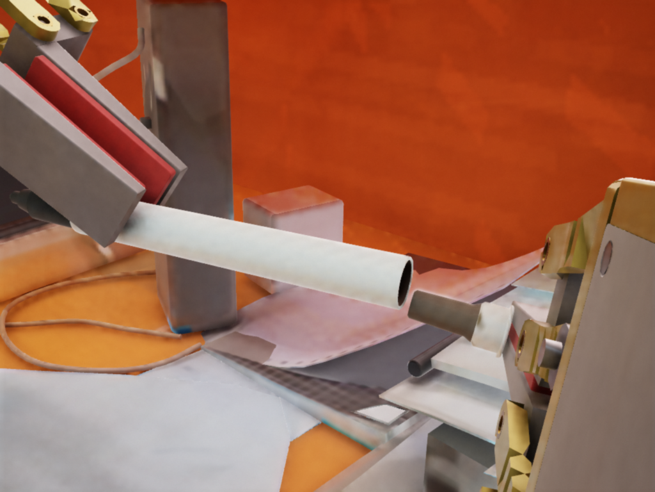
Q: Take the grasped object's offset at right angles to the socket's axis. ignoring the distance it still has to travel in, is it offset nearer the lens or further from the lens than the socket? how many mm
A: further from the lens, 6.7 mm

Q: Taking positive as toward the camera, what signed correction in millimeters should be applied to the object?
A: +6.7 mm

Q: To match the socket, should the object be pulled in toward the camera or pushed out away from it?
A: Pulled in

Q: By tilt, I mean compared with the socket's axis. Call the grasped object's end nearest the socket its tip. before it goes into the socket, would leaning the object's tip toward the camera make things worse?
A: yes

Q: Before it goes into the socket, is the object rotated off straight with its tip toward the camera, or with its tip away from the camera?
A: It's rotated with its tip toward the camera.

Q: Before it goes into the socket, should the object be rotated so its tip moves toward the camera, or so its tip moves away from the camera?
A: It should be rotated so its tip moves away from the camera.

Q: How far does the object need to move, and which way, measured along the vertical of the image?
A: 5.1 mm toward the top

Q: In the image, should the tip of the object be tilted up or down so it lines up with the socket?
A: down

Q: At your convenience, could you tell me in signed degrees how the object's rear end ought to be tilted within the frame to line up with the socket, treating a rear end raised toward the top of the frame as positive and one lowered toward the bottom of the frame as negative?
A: +4°
